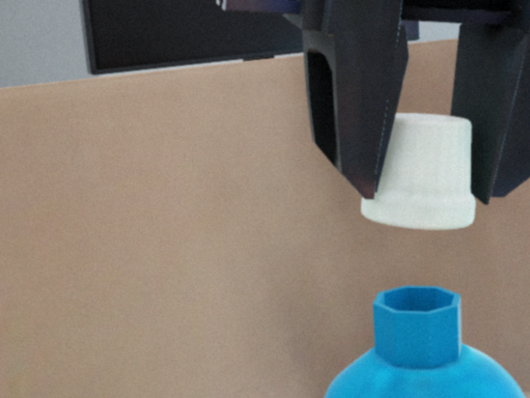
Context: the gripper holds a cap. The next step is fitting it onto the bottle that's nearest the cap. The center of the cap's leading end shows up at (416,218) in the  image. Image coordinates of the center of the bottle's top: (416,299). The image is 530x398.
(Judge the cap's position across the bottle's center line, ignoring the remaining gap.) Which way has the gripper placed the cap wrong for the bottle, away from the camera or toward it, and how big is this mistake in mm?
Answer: Away from the camera, 4.6 mm.
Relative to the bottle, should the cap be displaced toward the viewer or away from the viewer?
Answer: Toward the viewer
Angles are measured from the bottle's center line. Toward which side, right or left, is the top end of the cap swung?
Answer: right
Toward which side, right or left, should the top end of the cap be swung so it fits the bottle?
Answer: left
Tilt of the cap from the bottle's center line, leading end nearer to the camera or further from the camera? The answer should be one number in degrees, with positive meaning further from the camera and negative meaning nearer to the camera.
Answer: -3
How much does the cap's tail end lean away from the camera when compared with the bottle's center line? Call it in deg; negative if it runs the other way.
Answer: 3
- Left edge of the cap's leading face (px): (360,214)
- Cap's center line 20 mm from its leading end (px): (423,133)
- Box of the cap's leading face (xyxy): [360, 207, 473, 230]
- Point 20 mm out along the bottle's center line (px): (413,216)
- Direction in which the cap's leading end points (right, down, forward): [-0.04, 0.98, 0.21]
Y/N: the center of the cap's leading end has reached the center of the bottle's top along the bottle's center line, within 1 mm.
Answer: No
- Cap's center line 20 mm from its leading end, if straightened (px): (413,133)
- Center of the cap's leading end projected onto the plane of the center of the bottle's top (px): (418,292)
